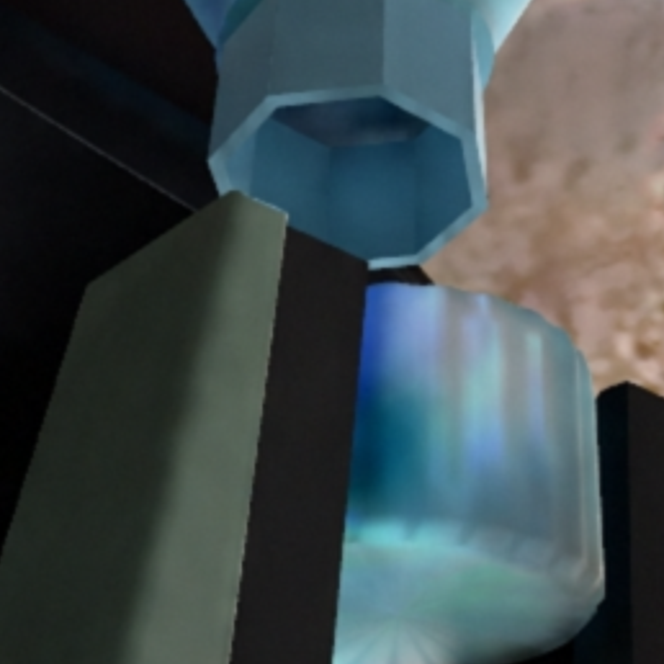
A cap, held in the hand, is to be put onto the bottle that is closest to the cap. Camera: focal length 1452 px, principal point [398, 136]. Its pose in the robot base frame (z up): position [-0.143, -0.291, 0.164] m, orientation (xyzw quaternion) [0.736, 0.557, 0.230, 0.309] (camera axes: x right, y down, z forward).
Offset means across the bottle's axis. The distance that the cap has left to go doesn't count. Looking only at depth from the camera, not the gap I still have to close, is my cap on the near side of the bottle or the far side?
It's on the far side.

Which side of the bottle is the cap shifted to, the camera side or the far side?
The far side, 1.4 mm.

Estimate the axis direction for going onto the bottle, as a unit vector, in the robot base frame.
[0.00, 0.00, -1.00]

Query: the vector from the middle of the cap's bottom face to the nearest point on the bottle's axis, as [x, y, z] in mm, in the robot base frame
[-2.8, -4.3, 0.0]

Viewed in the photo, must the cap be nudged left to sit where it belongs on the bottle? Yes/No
Yes

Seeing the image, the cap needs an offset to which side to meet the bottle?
The left

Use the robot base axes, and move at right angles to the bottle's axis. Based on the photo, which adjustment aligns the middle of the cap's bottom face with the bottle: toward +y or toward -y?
-y

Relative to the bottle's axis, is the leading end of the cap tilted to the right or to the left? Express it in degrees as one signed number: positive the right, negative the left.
0

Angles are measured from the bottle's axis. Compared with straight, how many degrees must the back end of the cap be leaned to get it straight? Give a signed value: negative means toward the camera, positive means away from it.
-7°

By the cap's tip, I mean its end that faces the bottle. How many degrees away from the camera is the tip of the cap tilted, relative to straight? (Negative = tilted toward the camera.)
-7°

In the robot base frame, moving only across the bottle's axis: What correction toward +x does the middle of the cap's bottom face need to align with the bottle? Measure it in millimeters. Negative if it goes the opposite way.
-2.8
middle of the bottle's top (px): [349, 184]
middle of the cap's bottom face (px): [401, 381]
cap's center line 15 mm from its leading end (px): [398, 554]
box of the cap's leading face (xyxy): [211, 280, 592, 463]
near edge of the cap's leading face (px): [407, 280]
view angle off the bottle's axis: 47°
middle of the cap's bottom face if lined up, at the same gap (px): [342, 370]
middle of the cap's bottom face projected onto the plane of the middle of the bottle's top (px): [402, 196]
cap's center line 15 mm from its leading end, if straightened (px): [400, 543]
